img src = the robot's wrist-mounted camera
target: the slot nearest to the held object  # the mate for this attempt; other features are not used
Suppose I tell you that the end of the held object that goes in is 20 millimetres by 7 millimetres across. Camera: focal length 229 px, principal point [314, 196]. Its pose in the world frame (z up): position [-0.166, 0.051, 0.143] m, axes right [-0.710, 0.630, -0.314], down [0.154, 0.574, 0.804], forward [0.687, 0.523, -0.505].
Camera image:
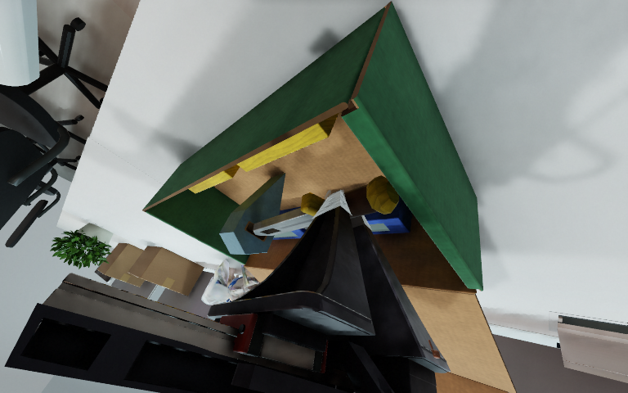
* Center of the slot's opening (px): [256, 231]
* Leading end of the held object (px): [257, 231]
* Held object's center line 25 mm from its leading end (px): [271, 227]
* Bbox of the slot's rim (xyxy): [245, 222, 266, 240]
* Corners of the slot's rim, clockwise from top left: [249, 222], [266, 233], [263, 240], [245, 229]
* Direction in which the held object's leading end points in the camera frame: [-0.67, 0.25, 0.69]
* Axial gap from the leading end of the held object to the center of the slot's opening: 2 mm
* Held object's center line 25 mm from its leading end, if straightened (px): [272, 230]
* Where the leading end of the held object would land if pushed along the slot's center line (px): [256, 231]
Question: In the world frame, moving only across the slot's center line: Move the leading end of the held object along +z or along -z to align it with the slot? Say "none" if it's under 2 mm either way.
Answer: none
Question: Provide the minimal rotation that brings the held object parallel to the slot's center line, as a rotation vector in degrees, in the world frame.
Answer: [0, 4, -5]
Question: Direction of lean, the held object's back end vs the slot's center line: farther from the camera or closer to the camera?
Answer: Closer
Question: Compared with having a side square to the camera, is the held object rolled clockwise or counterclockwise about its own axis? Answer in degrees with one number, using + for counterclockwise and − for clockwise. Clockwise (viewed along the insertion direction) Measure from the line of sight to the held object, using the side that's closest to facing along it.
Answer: -29
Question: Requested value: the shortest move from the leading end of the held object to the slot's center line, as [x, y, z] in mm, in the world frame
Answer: [0.0, 0.4, -0.2]
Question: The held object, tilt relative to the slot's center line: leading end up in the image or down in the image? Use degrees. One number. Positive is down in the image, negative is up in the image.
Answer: +6
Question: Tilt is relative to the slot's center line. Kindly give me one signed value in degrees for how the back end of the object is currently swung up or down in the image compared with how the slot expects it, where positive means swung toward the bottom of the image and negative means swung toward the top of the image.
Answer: -6°
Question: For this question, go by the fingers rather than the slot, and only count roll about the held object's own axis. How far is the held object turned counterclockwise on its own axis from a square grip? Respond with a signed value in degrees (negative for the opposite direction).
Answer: +14
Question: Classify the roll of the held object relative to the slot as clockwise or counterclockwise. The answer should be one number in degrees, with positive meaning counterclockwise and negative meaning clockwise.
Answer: +14
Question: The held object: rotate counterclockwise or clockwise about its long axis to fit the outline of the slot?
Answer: Clockwise
